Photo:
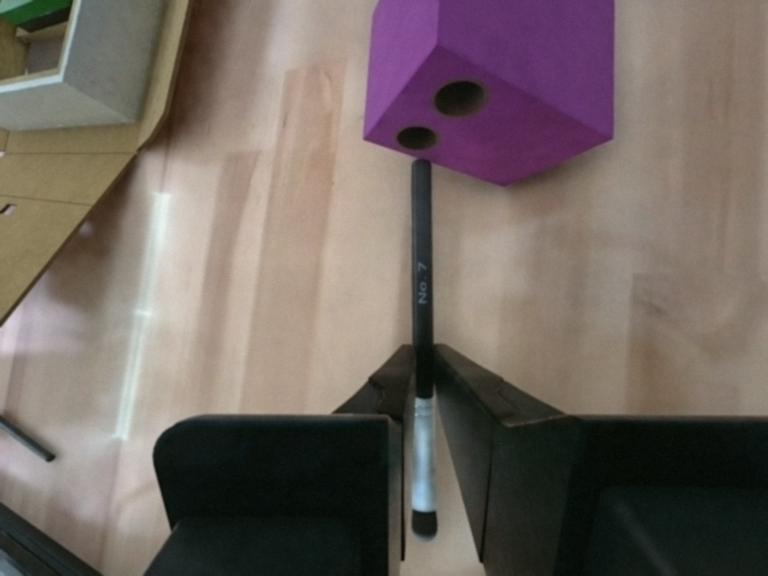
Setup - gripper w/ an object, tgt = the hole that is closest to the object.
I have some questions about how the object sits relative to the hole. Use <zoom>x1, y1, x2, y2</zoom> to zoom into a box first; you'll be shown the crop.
<zoom>330, 90, 510, 270</zoom>
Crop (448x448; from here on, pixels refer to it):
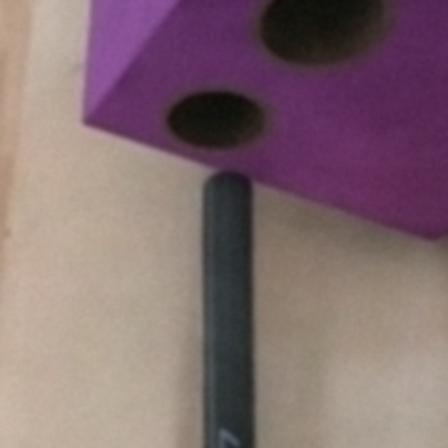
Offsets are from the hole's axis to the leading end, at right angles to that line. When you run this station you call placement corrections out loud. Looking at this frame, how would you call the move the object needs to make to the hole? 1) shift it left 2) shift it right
1
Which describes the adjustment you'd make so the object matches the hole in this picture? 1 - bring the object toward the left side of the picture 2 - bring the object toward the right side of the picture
1
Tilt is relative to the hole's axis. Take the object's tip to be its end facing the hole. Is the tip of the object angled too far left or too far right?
Too far left
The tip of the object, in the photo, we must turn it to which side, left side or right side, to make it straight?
right
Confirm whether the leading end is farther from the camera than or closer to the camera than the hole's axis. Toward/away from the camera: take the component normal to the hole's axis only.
Farther
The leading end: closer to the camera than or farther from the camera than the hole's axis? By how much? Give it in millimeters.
Farther, 2.8 mm
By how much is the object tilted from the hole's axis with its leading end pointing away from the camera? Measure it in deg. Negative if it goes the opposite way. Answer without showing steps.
-9.0
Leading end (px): [226, 171]
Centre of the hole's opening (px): [216, 121]
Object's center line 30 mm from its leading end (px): [228, 396]
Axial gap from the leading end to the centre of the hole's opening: 5.3 mm
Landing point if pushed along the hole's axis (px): [228, 134]
